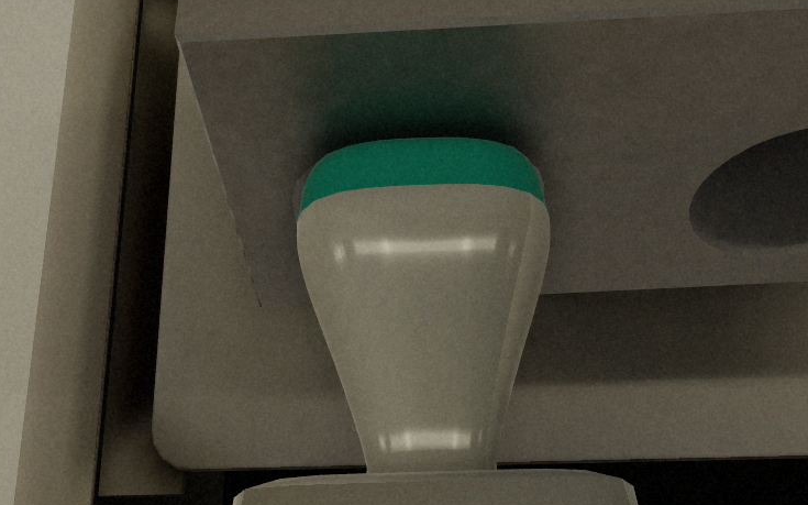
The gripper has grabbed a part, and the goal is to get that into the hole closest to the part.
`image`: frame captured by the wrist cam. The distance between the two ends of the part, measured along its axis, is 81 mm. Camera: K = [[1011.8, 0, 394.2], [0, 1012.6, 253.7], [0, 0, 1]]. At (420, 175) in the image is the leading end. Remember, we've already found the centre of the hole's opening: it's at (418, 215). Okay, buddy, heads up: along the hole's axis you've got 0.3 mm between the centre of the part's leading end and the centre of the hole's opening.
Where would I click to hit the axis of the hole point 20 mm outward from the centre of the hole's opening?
(426, 362)
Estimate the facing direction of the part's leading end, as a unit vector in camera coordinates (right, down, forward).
[-0.02, -0.87, 0.50]
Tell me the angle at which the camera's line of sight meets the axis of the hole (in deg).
54.7 degrees
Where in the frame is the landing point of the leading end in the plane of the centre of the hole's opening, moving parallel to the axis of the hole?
(420, 173)
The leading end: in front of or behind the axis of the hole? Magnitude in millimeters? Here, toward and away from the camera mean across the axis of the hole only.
in front, 8 mm
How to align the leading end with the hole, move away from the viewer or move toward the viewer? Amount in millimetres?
away, 8 mm
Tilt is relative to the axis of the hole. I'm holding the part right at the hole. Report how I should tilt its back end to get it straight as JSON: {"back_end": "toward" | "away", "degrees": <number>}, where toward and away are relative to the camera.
{"back_end": "toward", "degrees": 3.4}
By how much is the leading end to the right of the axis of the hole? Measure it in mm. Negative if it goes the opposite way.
0
